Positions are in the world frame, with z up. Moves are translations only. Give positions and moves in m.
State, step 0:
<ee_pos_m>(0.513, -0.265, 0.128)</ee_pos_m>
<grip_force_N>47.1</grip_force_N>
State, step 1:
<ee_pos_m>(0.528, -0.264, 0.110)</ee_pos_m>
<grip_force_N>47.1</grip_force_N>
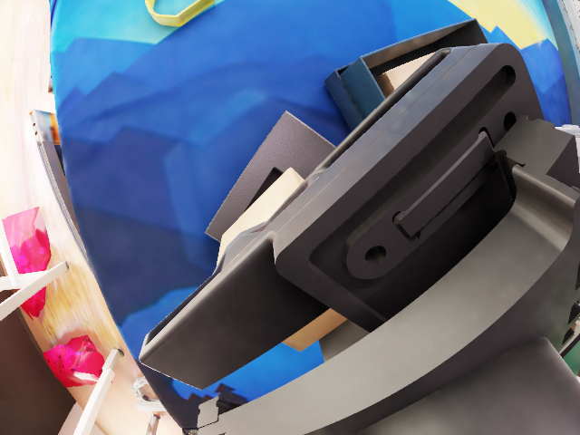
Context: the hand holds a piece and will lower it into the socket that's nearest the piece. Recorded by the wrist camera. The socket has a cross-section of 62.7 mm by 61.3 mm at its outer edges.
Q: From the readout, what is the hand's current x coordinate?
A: 0.528
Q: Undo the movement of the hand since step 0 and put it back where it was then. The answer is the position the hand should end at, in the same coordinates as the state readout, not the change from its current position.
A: (0.513, -0.265, 0.128)
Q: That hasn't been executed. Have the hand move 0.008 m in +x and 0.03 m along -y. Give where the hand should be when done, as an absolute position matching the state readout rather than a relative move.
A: (0.536, -0.294, 0.110)
